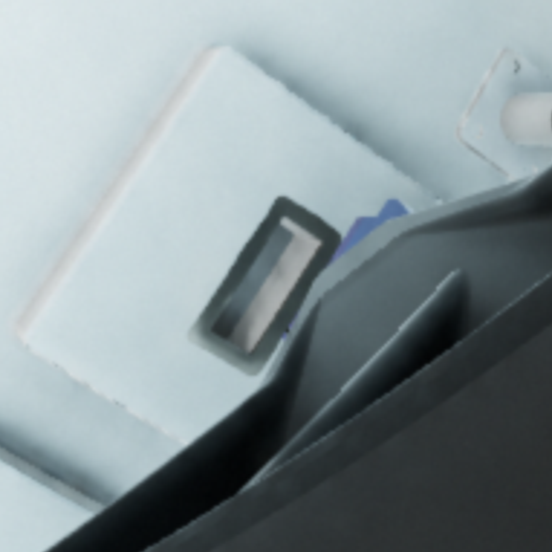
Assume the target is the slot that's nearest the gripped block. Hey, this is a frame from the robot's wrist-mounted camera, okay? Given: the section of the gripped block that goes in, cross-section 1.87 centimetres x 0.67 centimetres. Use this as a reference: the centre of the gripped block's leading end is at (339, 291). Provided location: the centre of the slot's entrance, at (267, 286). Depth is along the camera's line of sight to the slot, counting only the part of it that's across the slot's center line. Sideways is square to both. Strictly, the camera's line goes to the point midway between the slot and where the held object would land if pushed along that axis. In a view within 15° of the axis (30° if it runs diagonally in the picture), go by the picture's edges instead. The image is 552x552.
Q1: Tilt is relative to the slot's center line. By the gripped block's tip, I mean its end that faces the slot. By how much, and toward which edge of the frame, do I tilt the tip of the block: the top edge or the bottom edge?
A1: 6° toward the top edge
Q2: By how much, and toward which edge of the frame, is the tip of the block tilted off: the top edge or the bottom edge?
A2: 6° toward the bottom edge
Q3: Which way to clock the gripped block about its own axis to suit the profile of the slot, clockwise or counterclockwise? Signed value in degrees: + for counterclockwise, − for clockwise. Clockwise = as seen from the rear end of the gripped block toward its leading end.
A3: 2
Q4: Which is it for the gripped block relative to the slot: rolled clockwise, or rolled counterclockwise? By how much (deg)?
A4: Clockwise, 2°
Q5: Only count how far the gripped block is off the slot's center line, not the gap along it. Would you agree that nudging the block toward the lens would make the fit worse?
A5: No
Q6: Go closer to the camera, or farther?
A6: Closer.
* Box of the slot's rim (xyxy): [208, 214, 324, 357]
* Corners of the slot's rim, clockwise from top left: (284, 214), (324, 242), (251, 357), (208, 330)
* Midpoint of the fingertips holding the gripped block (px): (393, 278)
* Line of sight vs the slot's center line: 23°
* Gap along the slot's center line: 17 mm
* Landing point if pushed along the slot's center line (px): (288, 272)
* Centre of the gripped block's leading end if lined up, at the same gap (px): (316, 307)
